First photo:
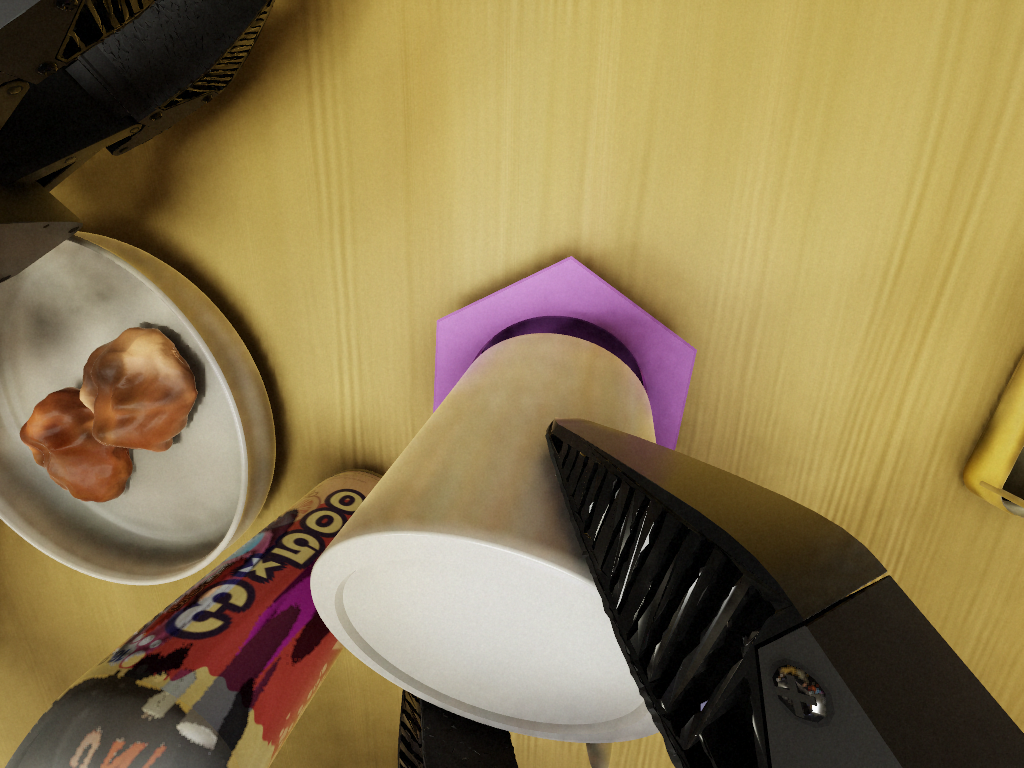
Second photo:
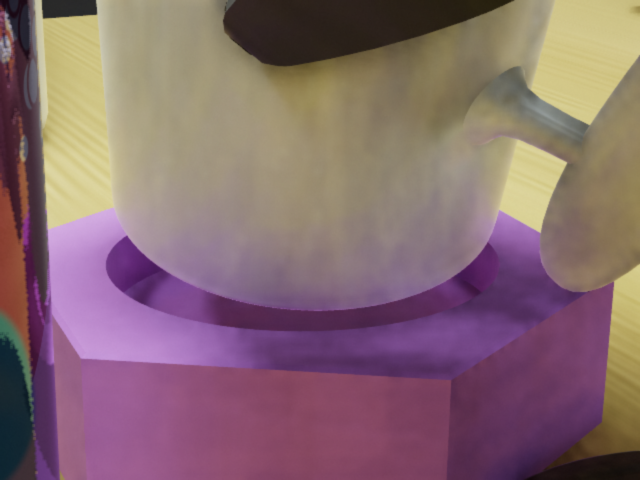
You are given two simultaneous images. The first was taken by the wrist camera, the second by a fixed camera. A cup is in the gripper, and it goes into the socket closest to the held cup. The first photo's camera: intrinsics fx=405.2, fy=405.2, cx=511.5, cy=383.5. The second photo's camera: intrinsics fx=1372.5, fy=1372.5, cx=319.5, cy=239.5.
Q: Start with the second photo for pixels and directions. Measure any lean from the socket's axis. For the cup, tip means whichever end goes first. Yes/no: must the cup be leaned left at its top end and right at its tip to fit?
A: yes

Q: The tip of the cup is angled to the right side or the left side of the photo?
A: It is angled to the left side.

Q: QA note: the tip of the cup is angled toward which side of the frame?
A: Left

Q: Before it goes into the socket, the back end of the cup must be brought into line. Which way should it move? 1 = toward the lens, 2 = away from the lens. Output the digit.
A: 2

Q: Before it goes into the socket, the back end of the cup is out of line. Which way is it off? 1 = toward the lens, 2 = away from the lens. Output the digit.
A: 1

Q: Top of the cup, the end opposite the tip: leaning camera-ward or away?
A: Camera-ward
